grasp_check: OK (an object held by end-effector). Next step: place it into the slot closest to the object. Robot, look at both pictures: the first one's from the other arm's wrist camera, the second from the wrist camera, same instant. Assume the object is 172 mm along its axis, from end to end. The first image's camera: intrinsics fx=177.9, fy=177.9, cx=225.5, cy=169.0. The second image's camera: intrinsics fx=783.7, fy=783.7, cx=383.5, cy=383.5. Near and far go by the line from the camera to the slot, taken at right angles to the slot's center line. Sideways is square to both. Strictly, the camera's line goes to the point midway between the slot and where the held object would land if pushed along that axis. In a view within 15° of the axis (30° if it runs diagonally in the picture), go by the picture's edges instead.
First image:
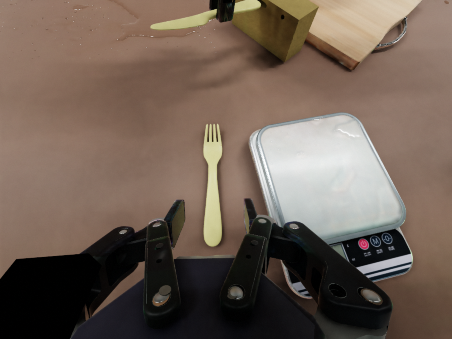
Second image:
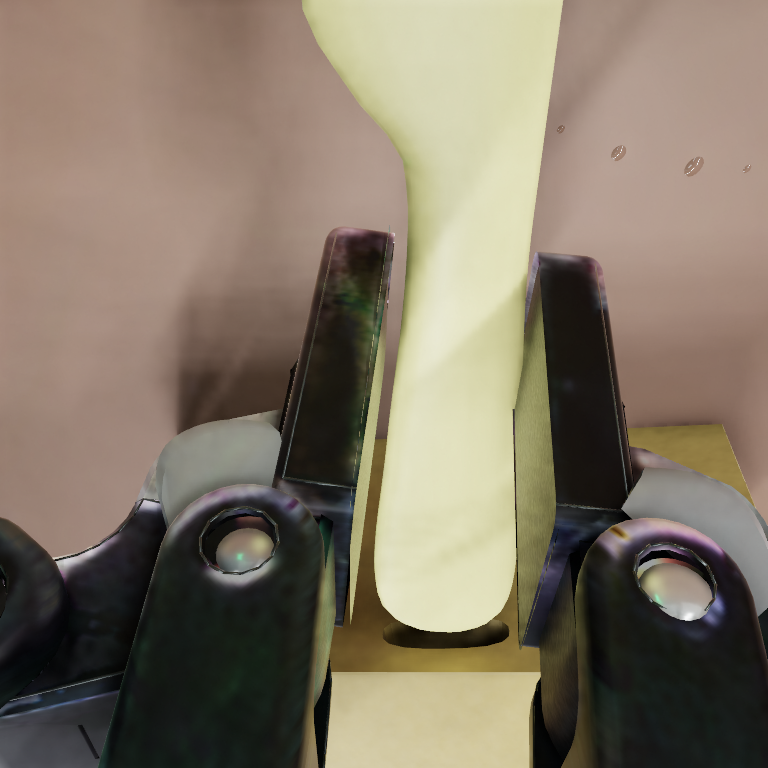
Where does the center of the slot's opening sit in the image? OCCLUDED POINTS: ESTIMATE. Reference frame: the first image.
[260, 2]

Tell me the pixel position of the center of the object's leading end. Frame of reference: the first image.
[259, 2]

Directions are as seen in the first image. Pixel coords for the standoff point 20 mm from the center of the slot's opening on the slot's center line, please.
[251, 8]

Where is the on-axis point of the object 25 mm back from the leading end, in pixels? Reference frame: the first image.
[246, 6]

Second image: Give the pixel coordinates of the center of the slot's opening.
[445, 632]

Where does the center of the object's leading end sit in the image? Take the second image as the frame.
[439, 625]

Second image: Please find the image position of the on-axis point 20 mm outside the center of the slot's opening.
[435, 560]

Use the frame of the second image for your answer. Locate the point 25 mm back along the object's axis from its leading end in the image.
[446, 547]

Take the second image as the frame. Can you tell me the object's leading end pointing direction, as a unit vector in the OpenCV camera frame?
[0.00, 0.72, 0.70]

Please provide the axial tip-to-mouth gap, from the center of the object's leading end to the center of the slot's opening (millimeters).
4.5 mm

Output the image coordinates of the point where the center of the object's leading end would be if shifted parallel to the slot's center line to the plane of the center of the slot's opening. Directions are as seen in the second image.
[441, 640]

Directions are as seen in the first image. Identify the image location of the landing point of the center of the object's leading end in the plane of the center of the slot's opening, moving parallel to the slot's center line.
[261, 1]

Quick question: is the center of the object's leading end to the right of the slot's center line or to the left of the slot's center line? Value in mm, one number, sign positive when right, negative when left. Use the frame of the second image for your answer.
-0.9

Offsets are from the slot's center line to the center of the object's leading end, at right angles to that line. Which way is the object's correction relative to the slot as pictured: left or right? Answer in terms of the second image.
Right

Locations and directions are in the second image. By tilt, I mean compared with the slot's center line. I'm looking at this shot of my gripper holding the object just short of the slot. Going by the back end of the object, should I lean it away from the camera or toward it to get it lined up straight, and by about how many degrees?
Away from the camera, 8.8°

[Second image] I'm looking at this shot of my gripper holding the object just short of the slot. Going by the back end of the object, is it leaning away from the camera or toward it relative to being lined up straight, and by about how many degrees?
Toward the camera, 8.8°

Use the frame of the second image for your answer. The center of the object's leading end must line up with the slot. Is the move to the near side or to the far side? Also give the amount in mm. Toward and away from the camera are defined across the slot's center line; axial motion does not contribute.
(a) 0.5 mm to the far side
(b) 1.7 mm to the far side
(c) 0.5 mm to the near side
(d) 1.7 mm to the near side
b

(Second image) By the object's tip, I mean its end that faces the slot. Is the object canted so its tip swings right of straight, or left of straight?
Left
